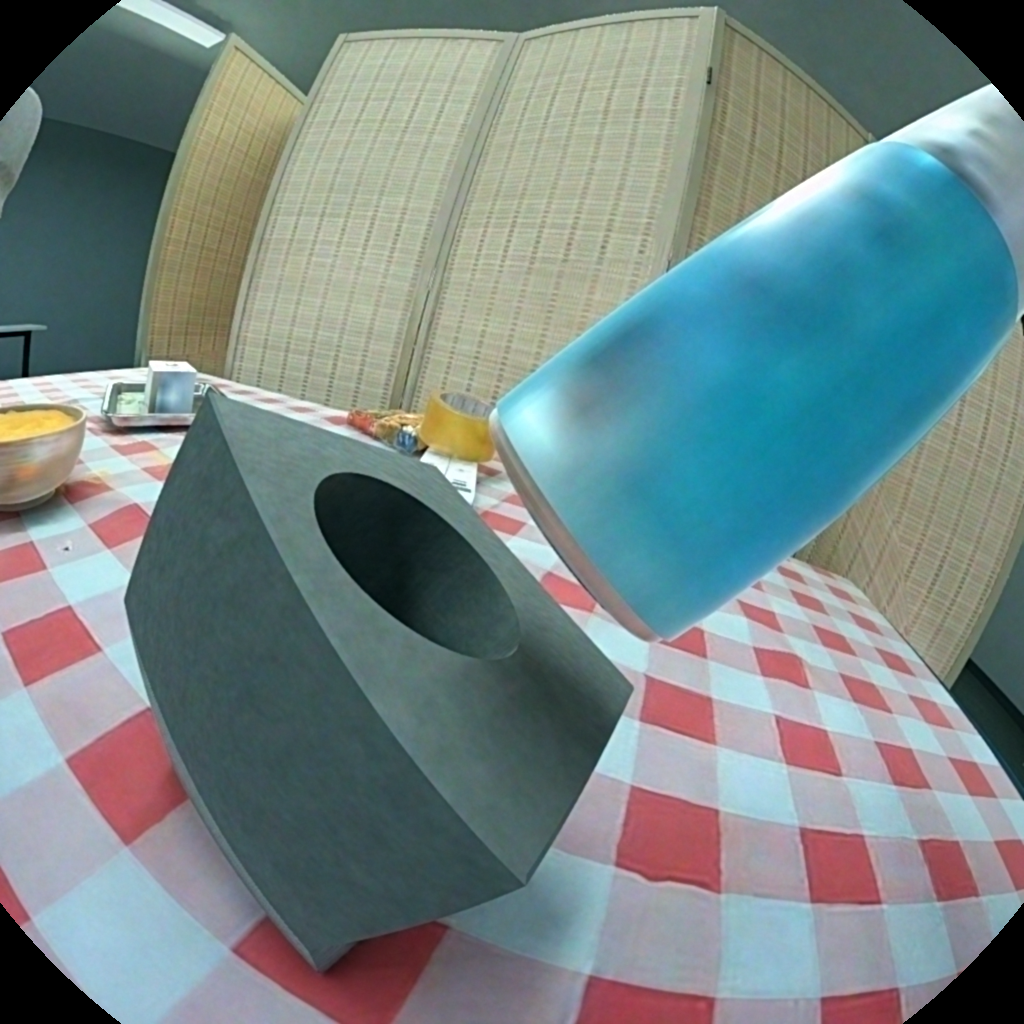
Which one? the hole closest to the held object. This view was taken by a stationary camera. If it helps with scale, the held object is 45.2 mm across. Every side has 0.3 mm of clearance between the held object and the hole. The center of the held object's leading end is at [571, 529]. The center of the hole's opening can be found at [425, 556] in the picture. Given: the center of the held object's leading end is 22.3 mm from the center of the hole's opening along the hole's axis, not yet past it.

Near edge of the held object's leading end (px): [558, 570]
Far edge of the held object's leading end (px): [578, 507]
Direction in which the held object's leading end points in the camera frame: [-0.77, 0.58, 0.26]
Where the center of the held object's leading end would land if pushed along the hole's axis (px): [479, 622]
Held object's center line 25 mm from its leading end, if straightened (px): [679, 413]
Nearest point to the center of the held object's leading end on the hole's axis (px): [507, 464]
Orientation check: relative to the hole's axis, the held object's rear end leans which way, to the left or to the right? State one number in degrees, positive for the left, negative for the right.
-10
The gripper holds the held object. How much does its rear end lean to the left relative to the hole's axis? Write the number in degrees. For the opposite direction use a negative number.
-10
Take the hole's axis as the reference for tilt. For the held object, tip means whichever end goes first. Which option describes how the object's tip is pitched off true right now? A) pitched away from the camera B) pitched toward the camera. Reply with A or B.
A
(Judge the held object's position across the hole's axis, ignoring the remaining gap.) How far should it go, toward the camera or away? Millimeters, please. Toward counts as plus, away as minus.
-4.7 mm
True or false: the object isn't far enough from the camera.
True
